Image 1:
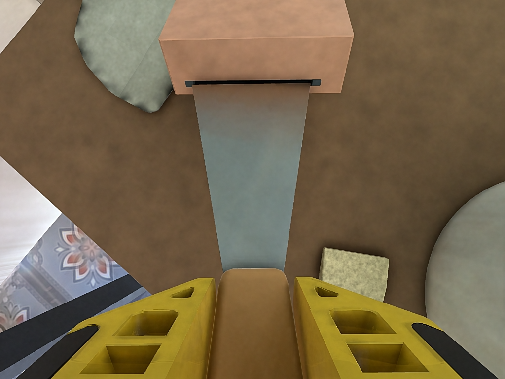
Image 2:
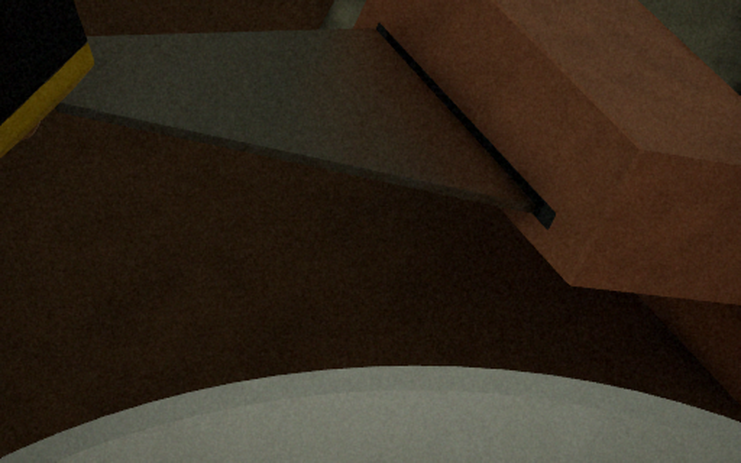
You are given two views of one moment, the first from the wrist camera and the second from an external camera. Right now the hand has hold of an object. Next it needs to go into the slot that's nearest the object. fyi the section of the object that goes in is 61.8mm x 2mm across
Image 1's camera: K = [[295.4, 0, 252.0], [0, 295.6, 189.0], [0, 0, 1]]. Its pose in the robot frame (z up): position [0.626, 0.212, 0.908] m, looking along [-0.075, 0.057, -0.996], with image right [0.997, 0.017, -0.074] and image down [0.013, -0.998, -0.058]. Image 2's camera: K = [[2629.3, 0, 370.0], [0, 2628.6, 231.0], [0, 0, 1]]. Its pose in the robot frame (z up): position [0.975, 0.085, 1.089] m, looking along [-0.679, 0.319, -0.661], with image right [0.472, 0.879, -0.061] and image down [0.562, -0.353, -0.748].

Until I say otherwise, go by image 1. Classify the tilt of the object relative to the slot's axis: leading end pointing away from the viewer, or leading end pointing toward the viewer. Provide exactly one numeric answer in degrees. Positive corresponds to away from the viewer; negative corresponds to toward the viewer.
0
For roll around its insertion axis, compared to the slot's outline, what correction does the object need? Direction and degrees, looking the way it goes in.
Counterclockwise 2°
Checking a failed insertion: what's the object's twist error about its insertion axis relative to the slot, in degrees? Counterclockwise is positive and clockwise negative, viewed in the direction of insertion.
-2°
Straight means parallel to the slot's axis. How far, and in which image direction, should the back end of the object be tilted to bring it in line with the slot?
4° to the left
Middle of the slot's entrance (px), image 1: [252, 83]
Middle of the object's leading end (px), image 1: [251, 85]
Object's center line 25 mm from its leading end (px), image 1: [251, 117]
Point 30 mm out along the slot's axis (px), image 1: [248, 122]
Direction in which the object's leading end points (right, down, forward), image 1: [-0.01, -0.82, 0.57]
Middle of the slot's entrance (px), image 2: [459, 121]
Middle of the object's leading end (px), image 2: [452, 117]
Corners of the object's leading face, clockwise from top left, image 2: [376, 28], [538, 205], [533, 213], [372, 36]
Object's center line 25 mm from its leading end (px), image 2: [357, 108]
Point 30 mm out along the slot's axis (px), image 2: [342, 102]
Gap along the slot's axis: 2.0 mm
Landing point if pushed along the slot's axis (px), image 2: [459, 118]
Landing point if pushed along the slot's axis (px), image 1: [251, 82]
